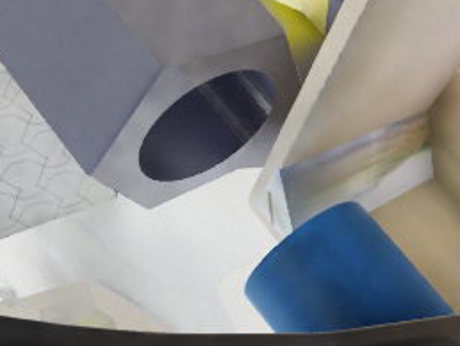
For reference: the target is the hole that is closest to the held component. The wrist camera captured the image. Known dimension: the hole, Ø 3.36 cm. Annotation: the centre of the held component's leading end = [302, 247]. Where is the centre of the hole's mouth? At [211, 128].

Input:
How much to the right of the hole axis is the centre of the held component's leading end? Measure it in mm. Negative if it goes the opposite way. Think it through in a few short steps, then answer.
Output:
Leading end at [302, 247], hole at [211, 128]
Gap along the axis ≈ 33.3 mm
Pushed straight in, it lands at [205, 128]
Its miss has a component of 4.8 px to the left
Scale that way ≈ 4.72 px/mm
Offset = 4.8 / 4.72 = 1.0 mm
Answer: -1.0
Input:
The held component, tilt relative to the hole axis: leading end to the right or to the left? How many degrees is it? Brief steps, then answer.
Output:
Leading end at [302, 247]
20 mm back along its center line: [364, 322]
If it were straight, that would be at [364, 323]
The difference has a component of 0.7 px to the right
At about 5.08 px/mm, that's 0.7 / 5.08 = 0.1 mm
Its rear end leans asin(0.1 / 20) = 0° that way
Answer: 0 degrees
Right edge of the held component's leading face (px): [358, 201]
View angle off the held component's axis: 76 degrees
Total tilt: 1 degree
